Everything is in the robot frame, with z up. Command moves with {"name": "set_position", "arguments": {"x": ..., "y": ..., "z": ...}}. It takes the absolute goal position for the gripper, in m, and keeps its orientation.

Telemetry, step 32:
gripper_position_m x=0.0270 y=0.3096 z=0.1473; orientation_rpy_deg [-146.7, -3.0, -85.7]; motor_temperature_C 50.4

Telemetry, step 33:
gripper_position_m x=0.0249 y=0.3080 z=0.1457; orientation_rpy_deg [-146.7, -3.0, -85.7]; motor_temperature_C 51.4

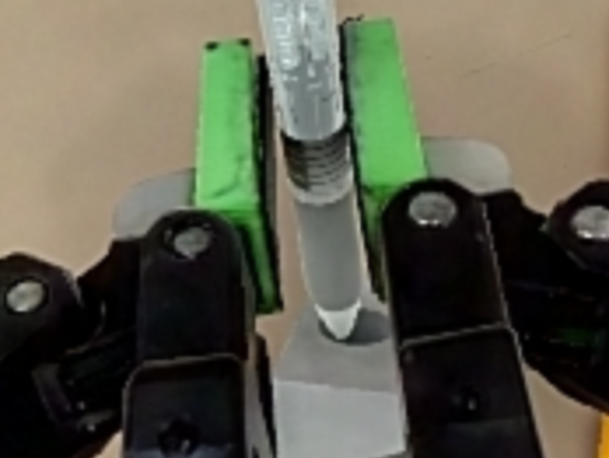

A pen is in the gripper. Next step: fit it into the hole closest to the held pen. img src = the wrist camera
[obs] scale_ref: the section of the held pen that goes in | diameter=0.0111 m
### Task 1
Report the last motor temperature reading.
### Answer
51.4 C

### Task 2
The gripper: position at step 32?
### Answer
x=0.0270 y=0.3096 z=0.1473
